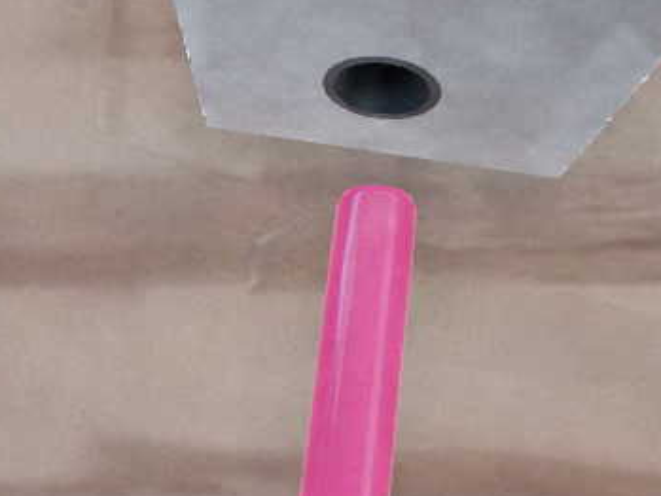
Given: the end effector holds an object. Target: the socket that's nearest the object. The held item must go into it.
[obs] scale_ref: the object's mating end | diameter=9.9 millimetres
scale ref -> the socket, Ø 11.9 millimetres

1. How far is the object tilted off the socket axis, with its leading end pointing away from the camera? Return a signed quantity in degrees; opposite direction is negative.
-1
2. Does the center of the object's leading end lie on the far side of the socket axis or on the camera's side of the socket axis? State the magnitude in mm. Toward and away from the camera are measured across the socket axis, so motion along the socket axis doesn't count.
0.9 mm to the camera's side
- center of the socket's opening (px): (381, 90)
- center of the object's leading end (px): (377, 197)
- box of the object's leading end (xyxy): [337, 182, 418, 211]
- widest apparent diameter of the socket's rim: 98 px
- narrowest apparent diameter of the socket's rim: 51 px
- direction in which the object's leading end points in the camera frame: [0.12, -0.99, 0.10]
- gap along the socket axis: 14.1 mm
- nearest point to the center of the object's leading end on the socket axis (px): (362, 198)
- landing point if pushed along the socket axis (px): (396, 88)
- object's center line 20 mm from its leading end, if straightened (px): (349, 359)
